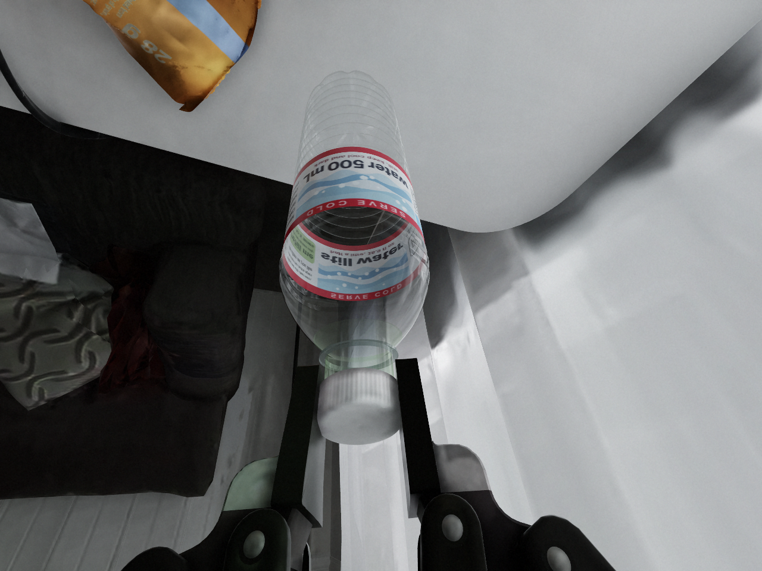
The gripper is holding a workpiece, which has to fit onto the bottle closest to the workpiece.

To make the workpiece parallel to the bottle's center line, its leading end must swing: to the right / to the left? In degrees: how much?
1.1 degrees left
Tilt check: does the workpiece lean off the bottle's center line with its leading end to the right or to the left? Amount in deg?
1.1 degrees right
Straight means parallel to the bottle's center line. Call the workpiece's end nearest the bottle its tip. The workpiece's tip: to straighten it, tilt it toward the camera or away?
Toward, by 16.4°.
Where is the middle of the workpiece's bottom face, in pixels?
x=359, y=392
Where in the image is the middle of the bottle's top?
x=359, y=359
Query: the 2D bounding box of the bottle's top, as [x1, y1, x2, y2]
[318, 343, 398, 373]
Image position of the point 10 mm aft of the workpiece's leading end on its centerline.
x=360, y=422
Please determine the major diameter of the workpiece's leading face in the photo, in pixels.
83
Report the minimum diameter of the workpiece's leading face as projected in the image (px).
46
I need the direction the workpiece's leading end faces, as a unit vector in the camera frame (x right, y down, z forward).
[-0.07, -0.62, 0.78]
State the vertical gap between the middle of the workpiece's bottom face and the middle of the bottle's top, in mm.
11
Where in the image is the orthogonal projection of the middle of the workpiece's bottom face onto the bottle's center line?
x=360, y=393
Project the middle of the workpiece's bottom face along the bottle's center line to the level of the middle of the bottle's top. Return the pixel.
x=358, y=359
